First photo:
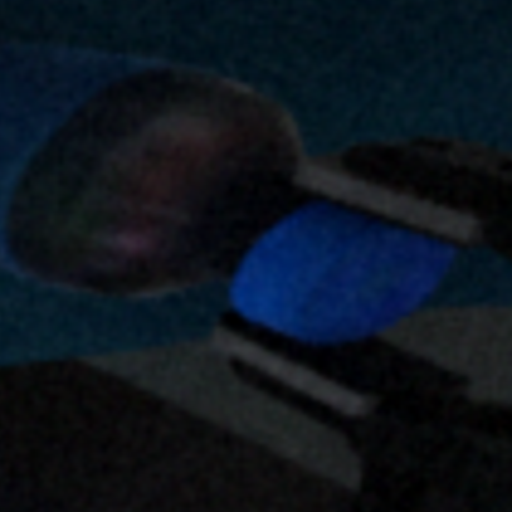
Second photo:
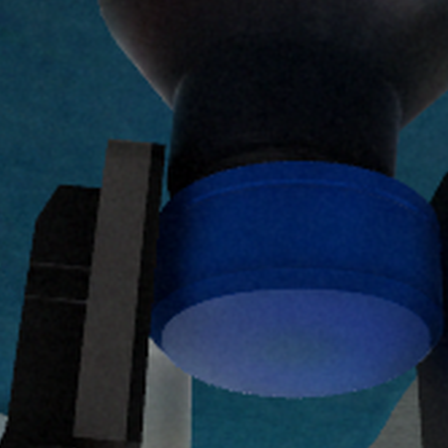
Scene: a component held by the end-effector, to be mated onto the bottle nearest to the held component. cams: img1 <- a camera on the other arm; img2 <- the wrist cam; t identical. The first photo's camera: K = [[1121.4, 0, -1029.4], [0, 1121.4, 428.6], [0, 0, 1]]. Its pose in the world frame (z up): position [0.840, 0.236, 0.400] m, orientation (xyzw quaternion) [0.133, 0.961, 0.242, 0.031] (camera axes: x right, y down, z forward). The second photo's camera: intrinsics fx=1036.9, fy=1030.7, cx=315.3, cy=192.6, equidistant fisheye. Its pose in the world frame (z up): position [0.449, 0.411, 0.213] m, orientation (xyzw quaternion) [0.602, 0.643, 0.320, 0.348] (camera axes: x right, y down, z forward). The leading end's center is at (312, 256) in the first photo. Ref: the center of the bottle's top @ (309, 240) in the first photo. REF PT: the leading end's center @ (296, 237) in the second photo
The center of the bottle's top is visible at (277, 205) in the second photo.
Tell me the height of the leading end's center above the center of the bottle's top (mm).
3.3 mm

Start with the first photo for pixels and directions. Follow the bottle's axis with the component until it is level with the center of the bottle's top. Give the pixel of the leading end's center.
(298, 252)

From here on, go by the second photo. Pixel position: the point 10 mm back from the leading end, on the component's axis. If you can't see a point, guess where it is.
(298, 310)

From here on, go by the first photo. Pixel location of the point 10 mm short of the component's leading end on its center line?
(358, 275)

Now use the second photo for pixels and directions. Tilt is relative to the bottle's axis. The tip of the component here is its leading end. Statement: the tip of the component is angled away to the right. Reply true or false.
false

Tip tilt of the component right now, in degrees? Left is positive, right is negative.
+5°

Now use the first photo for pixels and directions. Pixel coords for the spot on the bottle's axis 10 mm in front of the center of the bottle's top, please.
(355, 254)

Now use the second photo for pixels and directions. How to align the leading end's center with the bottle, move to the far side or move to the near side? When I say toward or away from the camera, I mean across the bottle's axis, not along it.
Near side

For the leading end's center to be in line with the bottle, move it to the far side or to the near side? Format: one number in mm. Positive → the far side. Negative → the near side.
-1.6

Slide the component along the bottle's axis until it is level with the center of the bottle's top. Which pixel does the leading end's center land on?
(298, 214)

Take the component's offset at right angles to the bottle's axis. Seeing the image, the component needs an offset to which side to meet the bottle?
The left

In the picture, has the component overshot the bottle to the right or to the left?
It has overshot to the right.

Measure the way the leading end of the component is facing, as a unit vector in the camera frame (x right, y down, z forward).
[-0.02, -0.83, 0.56]

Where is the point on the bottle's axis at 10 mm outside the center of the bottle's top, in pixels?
(270, 277)
